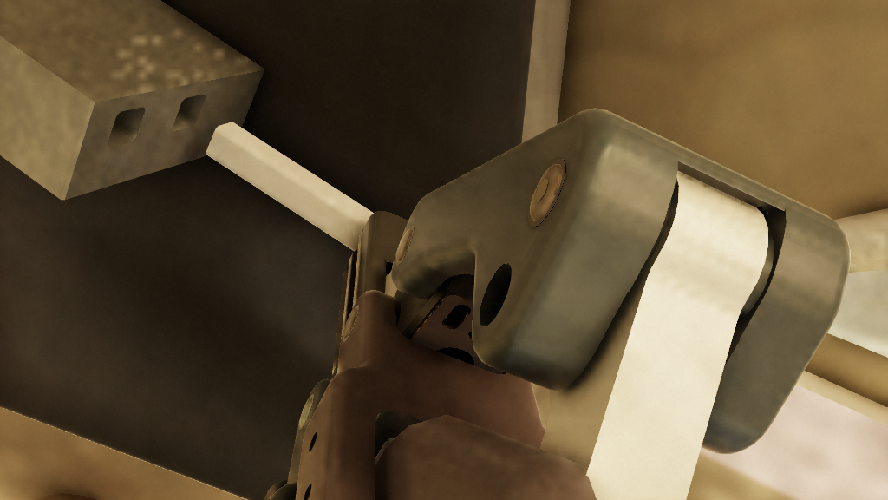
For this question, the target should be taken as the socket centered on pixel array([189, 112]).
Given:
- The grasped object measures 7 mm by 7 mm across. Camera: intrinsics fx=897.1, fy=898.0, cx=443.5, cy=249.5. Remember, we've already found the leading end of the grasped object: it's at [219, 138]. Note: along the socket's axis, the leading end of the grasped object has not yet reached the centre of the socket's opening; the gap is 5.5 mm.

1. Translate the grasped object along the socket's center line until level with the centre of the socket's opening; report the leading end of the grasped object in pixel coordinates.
[199, 124]
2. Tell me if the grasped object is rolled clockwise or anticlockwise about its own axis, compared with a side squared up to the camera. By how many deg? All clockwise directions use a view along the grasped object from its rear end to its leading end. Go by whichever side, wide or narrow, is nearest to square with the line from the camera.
Anticlockwise, 27°
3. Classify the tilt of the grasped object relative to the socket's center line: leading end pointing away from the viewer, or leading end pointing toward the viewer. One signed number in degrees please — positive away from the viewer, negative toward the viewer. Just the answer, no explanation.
-3
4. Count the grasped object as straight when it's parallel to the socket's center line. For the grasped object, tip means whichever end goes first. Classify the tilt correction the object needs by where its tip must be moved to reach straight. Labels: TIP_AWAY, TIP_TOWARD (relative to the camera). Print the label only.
TIP_AWAY
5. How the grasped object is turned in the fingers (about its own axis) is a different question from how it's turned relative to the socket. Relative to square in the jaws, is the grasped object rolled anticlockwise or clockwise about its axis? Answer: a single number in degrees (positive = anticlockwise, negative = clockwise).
0
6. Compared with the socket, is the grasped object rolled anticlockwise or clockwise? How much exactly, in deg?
Clockwise, 2°
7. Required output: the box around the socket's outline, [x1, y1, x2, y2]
[170, 93, 207, 131]
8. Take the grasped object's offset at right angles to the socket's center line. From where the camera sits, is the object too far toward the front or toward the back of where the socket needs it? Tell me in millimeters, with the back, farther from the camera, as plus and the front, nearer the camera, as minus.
+6.4 mm
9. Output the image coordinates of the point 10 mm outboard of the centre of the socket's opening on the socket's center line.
[227, 139]
